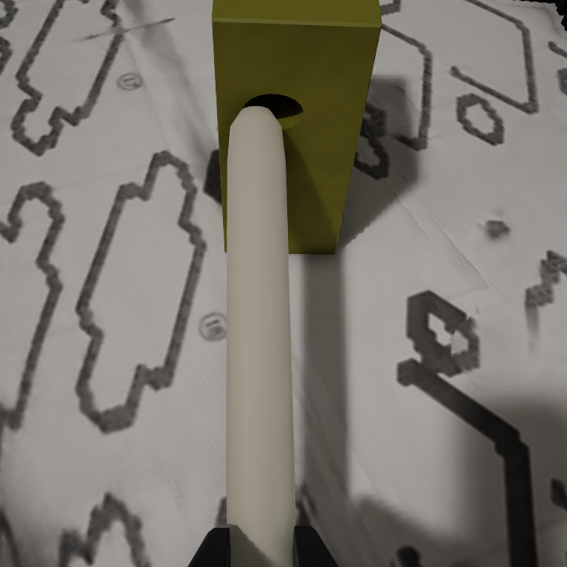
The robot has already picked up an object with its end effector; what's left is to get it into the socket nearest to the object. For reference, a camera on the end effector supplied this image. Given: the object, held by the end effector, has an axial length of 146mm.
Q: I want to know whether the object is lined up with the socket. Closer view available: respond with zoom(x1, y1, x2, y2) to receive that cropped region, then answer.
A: zoom(110, 50, 390, 330)
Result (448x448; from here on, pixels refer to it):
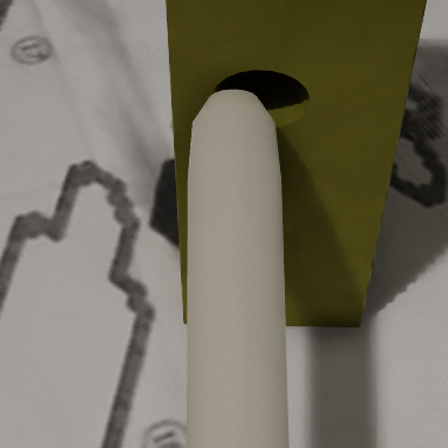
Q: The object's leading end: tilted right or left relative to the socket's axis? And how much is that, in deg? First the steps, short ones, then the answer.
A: Leading end at [233, 100]
30 mm back along its center line: [236, 297]
If it were straight, that would be at [229, 277]
The difference has a component of 6.8 px right
At about 8.12 px/mm, that's 6.8 / 8.12 = 0.8 mm
Its rear end leans asin(0.8 / 30) = 2° that way, so its leading end points left
=> 2° left
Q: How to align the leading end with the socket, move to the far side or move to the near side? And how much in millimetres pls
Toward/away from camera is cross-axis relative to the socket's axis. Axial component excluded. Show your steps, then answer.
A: Leading end at [233, 100], socket at [260, 100]
Gap along the axis ≈ 2.0 mm
Pushed straight in, it lands at [233, 90]
Its miss has a component of 9.1 px to the near side
Scale that way ≈ 5.46 px/mm
Offset = 9.1 / 5.46 = 1.7 mm
=> 1.7 mm to the far side
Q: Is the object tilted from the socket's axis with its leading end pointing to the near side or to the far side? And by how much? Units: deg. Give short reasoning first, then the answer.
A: If it were straight, the object would be seen about 43° from end-on
It's seen about 53° from end-on
Its rear end leans 53 - 43 = 10° to the far side, so its leading end points to the near side
=> 10° to the near side
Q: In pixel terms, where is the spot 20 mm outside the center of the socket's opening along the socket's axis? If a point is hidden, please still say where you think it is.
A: [260, 211]
